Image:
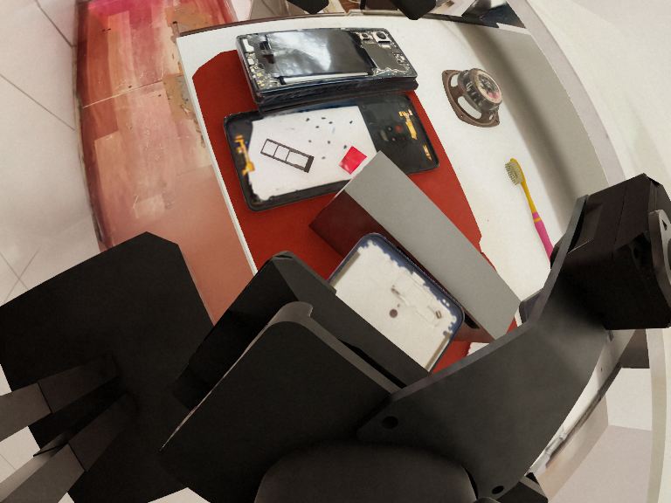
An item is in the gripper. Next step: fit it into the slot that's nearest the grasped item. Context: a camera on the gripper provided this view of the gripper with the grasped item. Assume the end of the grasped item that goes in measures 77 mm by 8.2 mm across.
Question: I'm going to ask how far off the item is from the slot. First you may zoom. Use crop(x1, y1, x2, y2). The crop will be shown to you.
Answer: crop(290, 100, 550, 360)
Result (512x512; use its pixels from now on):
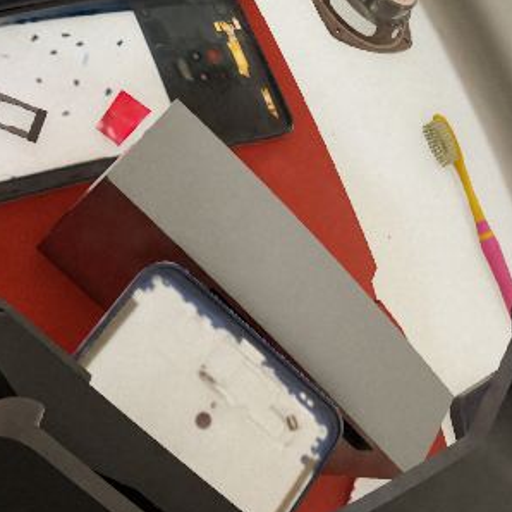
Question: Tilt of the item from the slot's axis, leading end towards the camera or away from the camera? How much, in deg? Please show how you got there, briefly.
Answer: Leading end at (258, 340)
30 mm back along its center line: (198, 424)
If it were straight, that would be at (201, 423)
The difference has a component of 2.4 px away from the camera
At about 1.11 px/mm, that's 2.4 / 1.11 = 2.2 mm
Its tail end leans asin(2.2 / 30) = 4° that way, so its leading end points towards the camera
Answer: towards, 4°
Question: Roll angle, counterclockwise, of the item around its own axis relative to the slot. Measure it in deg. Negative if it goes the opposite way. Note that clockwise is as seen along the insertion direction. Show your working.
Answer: Across its leading end, its midline runs from (168, 260) to (338, 413)
Matched to the slot, that would run from (171, 258) to (333, 413)
So it's rolled about 4° counterclockwise
Answer: 4
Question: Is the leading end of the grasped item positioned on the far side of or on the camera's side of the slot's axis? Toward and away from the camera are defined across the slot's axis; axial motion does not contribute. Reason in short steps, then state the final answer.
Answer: Leading end at (258, 340), slot at (291, 376)
Gap along the axis ≈ 4.7 mm
Pushed straight in, it lands at (266, 327)
Its miss has a component of 26.6 px towards the camera
Scale that way ≈ 1.47 px/mm
Offset = 26.6 / 1.47 = 18.1 mm
Answer: camera's side
